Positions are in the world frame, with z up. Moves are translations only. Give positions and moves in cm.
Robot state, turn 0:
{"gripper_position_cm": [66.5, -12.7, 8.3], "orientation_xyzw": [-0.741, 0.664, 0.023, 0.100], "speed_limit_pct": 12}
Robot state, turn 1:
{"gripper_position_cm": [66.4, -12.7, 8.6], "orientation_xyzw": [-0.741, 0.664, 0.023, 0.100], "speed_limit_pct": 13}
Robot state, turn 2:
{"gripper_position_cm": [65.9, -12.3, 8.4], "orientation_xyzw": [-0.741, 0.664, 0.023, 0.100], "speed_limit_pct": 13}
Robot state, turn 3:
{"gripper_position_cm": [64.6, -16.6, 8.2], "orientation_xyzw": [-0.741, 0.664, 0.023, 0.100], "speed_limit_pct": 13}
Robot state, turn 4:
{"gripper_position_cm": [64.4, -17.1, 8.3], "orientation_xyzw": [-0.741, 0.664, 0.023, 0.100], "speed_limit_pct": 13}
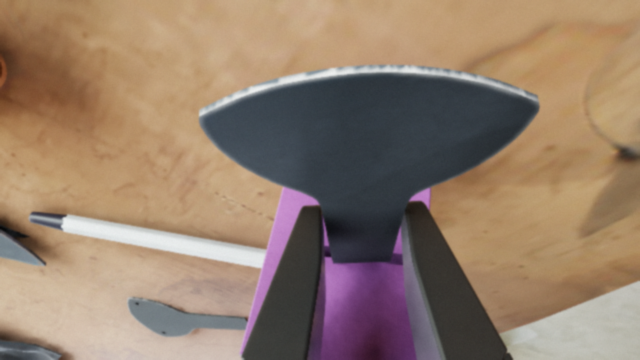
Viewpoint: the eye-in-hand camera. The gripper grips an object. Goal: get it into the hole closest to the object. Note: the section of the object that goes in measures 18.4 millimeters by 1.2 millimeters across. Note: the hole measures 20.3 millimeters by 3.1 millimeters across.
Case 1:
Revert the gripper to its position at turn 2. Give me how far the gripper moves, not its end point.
[1.5, 4.8, 0.1]
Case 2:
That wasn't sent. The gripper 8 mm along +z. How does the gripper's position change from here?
[0.0, 0.0, 0.8]
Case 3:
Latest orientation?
[-0.741, 0.664, 0.023, 0.100]
